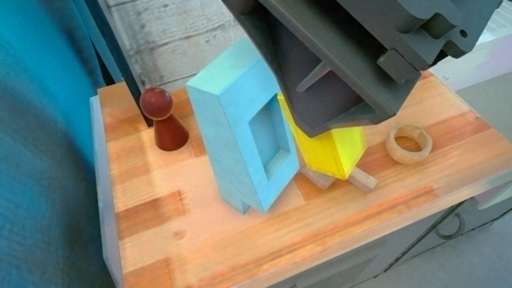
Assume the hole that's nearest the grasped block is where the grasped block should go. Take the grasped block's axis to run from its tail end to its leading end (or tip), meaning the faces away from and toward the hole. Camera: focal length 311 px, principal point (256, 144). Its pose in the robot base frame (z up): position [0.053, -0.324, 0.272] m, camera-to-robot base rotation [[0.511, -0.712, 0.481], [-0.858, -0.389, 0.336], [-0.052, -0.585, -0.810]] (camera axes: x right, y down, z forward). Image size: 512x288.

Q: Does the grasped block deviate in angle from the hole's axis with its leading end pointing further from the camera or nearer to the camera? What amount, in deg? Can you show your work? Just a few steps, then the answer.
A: If it were straight, the grasped block would be seen about 63° from end-on
It's seen about 55° from end-on
Its tail end leans 63 - 55 = 8° nearer to the camera, so its leading end points further from the camera
Answer: Further, 8 degrees
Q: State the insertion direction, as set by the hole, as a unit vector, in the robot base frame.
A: [0.11, 0.97, -0.22]
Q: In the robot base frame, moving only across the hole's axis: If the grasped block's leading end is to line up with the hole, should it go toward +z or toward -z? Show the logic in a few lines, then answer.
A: Move toward the bottom of the picture ≈ 19.8 mm, along [-0.81, -0.05, -0.59]
Move further from the camera ≈ 16.7 mm, along [0.58, -0.24, -0.77]
z: 19.8 × -0.59 + 16.7 × -0.77 = -24.5 mm
Answer: -z
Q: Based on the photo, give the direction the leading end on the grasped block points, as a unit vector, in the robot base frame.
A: [0.12, 0.92, -0.38]
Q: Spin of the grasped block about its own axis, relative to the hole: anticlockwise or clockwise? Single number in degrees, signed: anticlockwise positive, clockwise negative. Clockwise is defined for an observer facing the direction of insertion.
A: 3
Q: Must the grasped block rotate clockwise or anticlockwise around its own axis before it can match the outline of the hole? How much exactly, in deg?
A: Clockwise, 3 degrees
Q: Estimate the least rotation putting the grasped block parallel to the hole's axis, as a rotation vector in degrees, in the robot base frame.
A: [10, -1, 1]
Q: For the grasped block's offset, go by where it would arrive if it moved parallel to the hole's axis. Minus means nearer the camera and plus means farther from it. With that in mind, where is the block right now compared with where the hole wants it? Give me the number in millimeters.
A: -16.7 mm
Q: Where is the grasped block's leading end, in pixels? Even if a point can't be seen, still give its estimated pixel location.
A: (306, 119)
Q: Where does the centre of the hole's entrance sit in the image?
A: (272, 140)
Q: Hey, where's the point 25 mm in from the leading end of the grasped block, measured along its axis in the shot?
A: (342, 127)
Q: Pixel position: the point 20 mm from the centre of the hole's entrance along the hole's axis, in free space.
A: (295, 149)
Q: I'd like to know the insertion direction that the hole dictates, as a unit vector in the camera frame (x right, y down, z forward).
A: [-0.77, -0.32, 0.56]
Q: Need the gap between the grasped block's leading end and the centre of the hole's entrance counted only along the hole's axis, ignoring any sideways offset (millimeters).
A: 28.0 mm
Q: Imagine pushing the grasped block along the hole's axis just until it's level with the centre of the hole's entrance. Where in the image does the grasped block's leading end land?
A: (269, 108)
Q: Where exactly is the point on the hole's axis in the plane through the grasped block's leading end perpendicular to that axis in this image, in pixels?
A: (306, 153)
